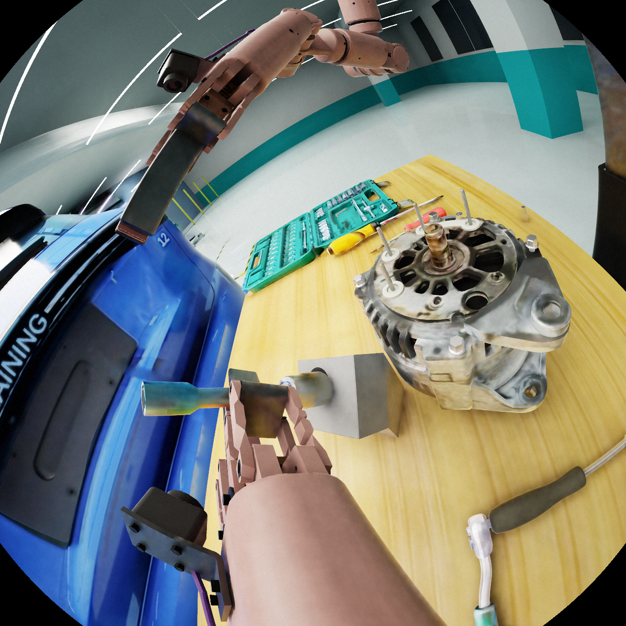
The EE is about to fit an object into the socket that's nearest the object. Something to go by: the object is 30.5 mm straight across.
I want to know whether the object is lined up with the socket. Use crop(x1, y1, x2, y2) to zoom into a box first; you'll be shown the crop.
crop(170, 270, 370, 470)
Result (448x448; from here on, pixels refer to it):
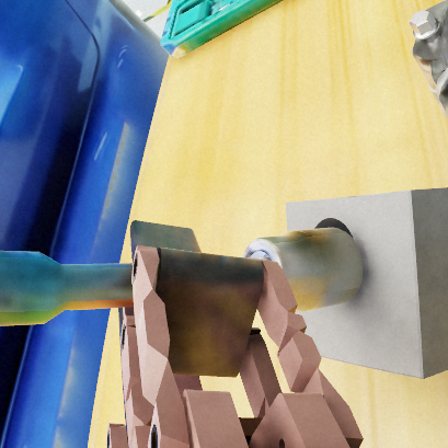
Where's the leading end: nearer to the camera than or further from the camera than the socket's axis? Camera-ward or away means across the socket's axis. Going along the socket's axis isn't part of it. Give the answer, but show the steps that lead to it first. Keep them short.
Leading end at [336, 265], socket at [332, 256]
Gap along the axis ≈ 3.7 mm
Pushed straight in, it lands at [343, 264]
Its miss has a component of 9.8 px nearer to the camera
Scale that way ≈ 1.55 px/mm
Offset = 9.8 / 1.55 = 6.3 mm
So: Nearer
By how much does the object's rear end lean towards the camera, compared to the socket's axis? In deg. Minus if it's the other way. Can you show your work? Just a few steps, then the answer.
If it were straight, the object would be seen about 52° from end-on
It's seen about 48° from end-on
Its rear end leans 52 - 48 = 4° nearer to the camera, so its leading end points further from the camera
So: 4
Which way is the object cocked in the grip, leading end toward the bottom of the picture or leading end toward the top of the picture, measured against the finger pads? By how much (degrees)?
Up, 1°
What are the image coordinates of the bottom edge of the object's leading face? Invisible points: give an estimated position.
[341, 303]
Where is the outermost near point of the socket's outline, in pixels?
[357, 252]
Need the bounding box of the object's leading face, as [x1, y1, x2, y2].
[311, 227, 363, 303]
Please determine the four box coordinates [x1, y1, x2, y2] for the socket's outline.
[309, 217, 357, 294]
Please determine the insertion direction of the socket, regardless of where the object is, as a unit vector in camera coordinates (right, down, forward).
[0.79, 0.06, 0.60]
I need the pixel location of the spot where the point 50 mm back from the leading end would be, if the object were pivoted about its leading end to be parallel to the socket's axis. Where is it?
[223, 279]
